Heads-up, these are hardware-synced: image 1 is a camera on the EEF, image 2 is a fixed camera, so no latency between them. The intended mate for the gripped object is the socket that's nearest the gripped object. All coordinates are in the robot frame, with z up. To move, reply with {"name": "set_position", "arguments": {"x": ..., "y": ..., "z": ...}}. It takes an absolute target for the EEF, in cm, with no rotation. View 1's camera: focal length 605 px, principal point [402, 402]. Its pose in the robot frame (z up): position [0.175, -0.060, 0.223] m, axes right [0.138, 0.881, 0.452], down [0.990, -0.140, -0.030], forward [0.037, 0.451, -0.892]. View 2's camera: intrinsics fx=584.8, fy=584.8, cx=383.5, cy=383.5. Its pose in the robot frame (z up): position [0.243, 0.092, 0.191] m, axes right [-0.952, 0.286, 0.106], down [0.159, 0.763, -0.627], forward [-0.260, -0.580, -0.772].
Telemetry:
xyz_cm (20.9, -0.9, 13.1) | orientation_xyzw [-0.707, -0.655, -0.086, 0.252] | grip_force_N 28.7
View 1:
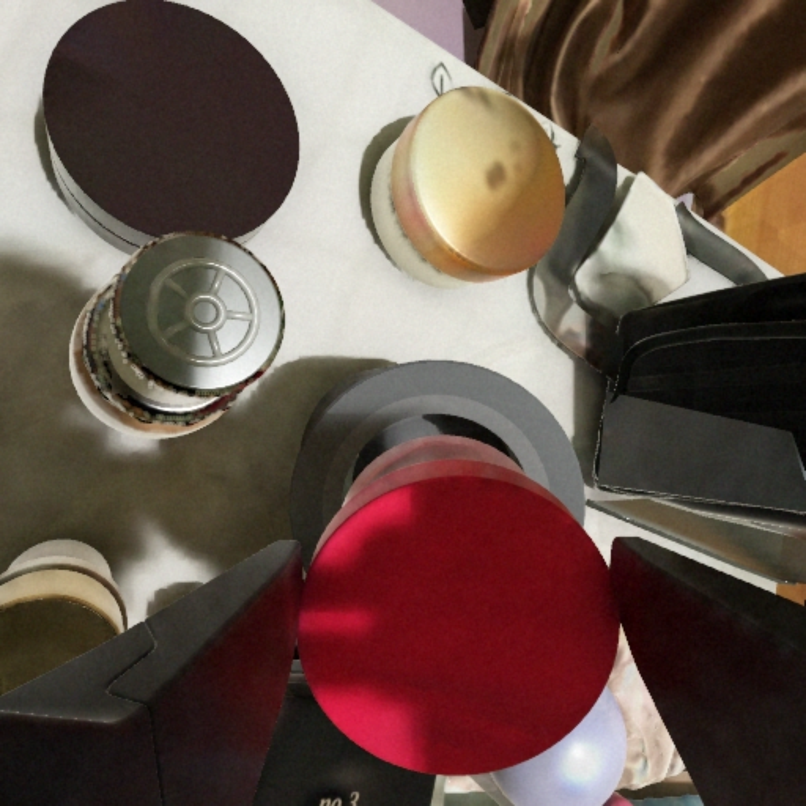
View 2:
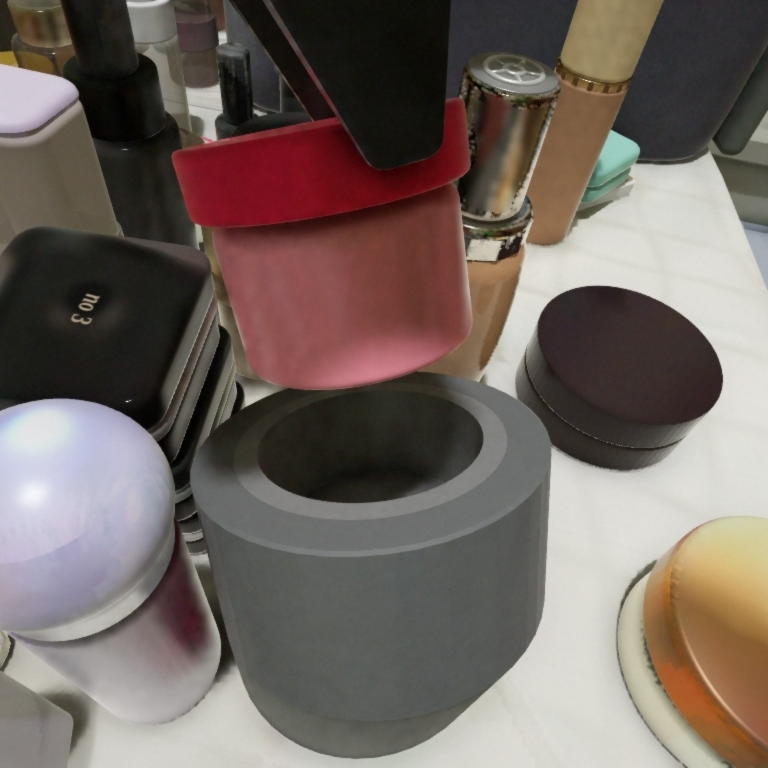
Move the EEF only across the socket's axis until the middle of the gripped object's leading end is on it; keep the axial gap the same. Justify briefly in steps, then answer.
Now at (20.9, -0.9, 13.1)
Move by (0.0, -0.1, 0.0)
x: 20.9 + 0.0 = 20.9
y: -0.9 - 0.1 = -1.0
z: 13.1 + 0.0 = 13.1
Final answer: {"name": "set_position", "arguments": {"x": 20.9, "y": -1.0, "z": 13.1}}
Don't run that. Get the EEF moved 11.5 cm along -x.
{"name": "set_position", "arguments": {"x": 9.4, "y": -0.9, "z": 13.1}}
